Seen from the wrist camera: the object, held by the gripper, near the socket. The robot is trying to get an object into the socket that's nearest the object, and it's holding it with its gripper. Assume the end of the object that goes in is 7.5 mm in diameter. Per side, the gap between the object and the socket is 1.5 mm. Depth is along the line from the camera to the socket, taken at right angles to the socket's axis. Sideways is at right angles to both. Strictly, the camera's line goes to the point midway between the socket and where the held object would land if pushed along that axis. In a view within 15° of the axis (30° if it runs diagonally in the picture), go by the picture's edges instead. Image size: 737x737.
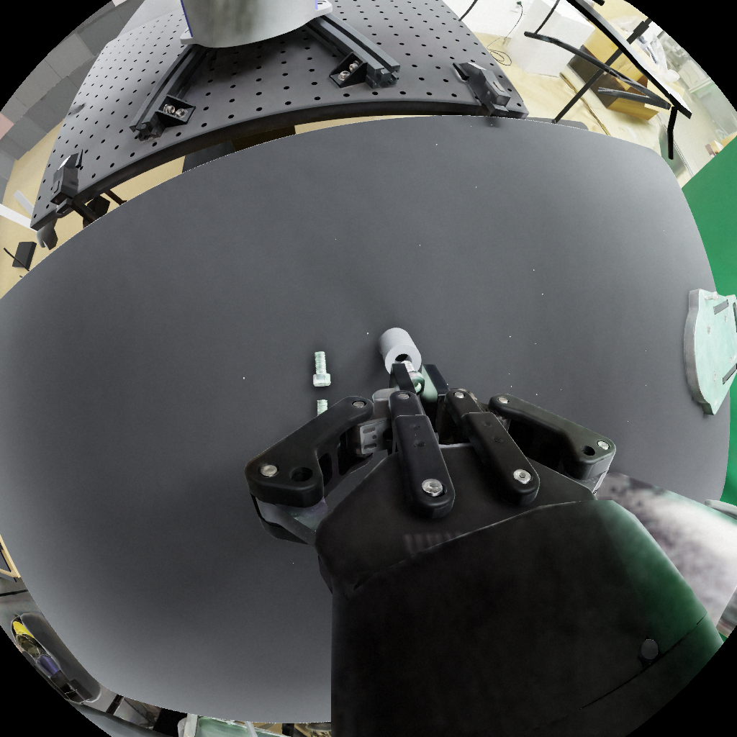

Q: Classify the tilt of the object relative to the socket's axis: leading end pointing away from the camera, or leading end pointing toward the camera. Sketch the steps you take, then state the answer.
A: If it were straight, the object would be seen about 24° from end-on
It's seen about 31° from end-on
Its rear end leans 31 - 24 = 7° away from the camera, so its leading end points toward the camera
Answer: toward
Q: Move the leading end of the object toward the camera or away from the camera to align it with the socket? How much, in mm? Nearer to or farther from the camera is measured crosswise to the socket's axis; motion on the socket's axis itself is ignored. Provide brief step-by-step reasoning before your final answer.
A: Leading end at x=405, y=366, socket at x=403, y=362
Gap along the axis ≈ 1.5 mm
Pushed straight in, it lands at x=405, y=365
Its miss has a component of 3.8 px away from the camera
Scale that way ≈ 1.54 px/mm
Offset = 3.8 / 1.54 = 2.5 mm
Answer: toward, 2.5 mm
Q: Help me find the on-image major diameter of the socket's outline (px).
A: 18 px
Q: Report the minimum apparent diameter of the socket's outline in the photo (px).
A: 16 px
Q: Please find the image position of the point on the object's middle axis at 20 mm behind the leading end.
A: x=413, y=383
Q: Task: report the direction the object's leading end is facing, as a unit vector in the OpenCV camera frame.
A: [-0.11, -0.47, 0.88]
